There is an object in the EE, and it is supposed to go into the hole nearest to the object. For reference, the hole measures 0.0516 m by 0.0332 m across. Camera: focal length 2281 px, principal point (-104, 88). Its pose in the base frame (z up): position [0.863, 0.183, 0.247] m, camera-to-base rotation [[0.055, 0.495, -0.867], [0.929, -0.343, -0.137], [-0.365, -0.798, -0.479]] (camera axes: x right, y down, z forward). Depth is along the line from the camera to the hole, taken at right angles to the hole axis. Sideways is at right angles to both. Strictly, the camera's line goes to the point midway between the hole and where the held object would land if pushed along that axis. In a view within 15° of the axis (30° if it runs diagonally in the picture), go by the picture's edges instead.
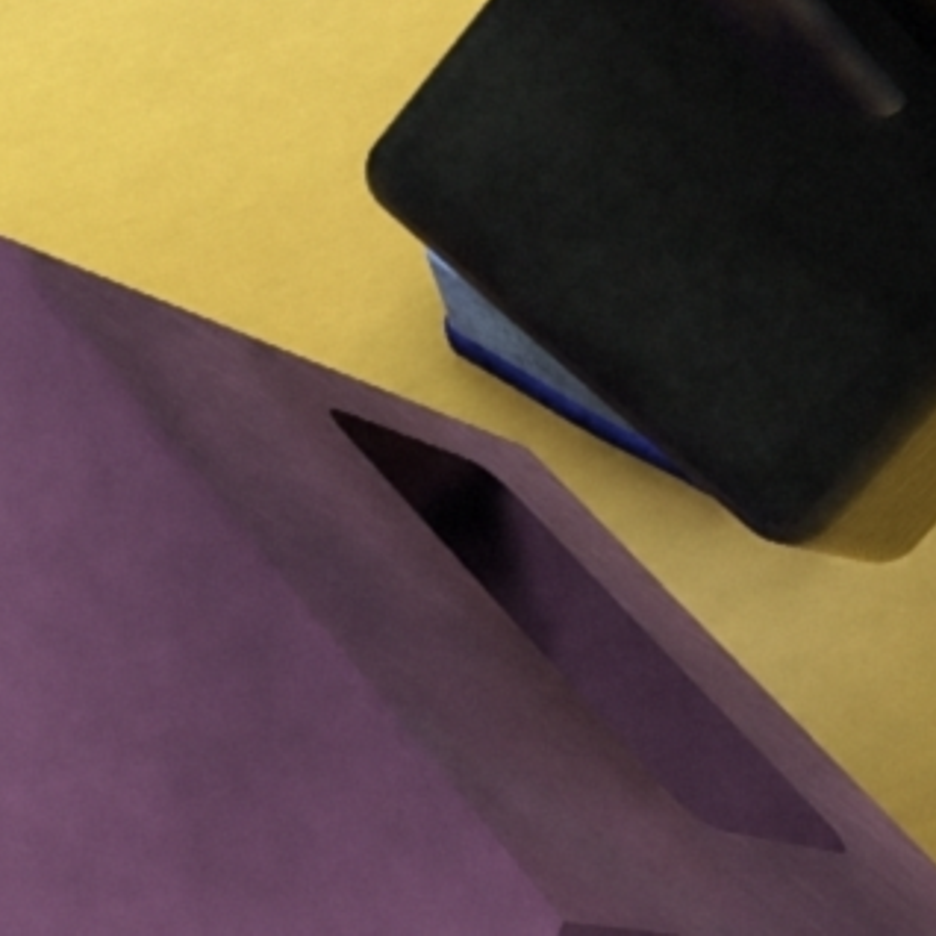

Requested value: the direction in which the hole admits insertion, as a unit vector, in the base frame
[0.15, -0.84, -0.52]
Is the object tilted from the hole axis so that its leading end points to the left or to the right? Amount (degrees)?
right, 1°
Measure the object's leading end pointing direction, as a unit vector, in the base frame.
[0.16, -0.83, -0.53]
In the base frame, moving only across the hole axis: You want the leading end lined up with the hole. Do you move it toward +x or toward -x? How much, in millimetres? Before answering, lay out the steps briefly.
Move to the right ≈ 12.1 mm, along [0.63, 0.49, -0.60]
Move away from the viewer ≈ 9.2 mm, along [-0.76, 0.24, -0.61]
x: 12.1 × 0.63 + 9.2 × -0.76 = 0.6 mm
Answer: +x, 0.6 mm
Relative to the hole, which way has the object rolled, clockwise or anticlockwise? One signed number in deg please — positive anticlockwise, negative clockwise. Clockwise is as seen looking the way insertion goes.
+8
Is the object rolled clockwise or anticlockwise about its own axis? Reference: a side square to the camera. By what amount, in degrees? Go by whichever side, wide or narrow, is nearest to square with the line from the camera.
clockwise, 20°
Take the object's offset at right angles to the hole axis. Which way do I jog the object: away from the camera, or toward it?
away
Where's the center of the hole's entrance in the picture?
(578, 621)
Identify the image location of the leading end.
(604, 376)
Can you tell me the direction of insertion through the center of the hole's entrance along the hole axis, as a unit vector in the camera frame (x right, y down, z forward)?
[-0.58, 0.78, 0.23]
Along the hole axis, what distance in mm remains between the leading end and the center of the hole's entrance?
20.0 mm
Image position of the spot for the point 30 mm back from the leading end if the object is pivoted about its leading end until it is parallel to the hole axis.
(839, 108)
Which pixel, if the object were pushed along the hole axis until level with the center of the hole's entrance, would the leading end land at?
(456, 544)
